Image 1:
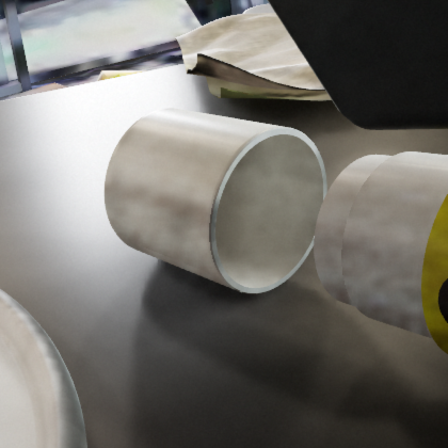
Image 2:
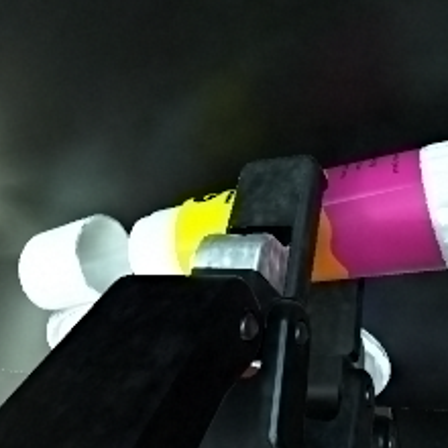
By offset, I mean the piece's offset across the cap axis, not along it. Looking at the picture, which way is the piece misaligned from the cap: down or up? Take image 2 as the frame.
Down
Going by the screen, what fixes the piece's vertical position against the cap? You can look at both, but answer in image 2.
Bring it higher
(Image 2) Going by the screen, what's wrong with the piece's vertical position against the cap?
It's low
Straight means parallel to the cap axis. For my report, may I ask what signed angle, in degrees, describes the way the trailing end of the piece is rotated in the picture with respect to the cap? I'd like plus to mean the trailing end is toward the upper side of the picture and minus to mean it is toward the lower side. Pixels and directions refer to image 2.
-4°
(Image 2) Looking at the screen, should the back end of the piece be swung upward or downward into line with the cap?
upward
